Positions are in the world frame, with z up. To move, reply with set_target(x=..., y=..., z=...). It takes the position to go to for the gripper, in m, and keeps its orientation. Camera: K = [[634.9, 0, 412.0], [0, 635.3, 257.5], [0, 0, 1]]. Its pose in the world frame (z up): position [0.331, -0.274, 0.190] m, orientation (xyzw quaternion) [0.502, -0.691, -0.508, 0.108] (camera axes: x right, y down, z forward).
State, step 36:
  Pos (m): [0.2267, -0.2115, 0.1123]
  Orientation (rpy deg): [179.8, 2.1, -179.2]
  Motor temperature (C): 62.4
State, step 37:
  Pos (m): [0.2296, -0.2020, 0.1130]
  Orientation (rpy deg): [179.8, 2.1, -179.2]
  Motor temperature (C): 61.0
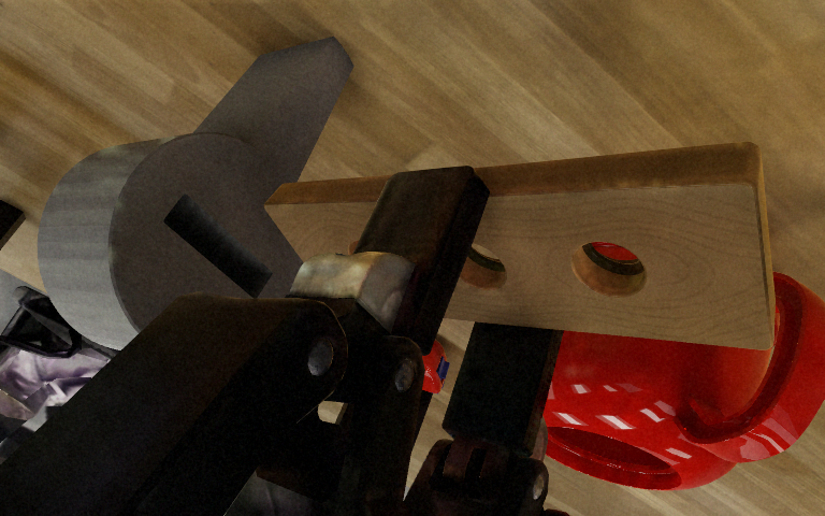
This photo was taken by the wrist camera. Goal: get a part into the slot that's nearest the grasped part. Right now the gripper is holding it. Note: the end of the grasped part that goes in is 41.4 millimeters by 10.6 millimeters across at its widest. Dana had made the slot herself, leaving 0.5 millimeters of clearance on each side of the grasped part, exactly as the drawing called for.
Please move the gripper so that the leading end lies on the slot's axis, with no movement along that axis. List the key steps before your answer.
Now at [0.2296, -0.2020, 0.1130]
Move by [0.0030, 0.0000, 0.0029]
x: 0.2296 + 0.0030 = 0.2326
y: -0.2020 + 0.0000 = -0.2020
z: 0.1130 + 0.0029 = 0.1159
Answer: set_target(x=0.2326, y=-0.2020, z=0.1159)
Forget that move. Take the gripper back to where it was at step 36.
set_target(x=0.2267, y=-0.2115, z=0.1123)
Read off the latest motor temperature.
61.0 C
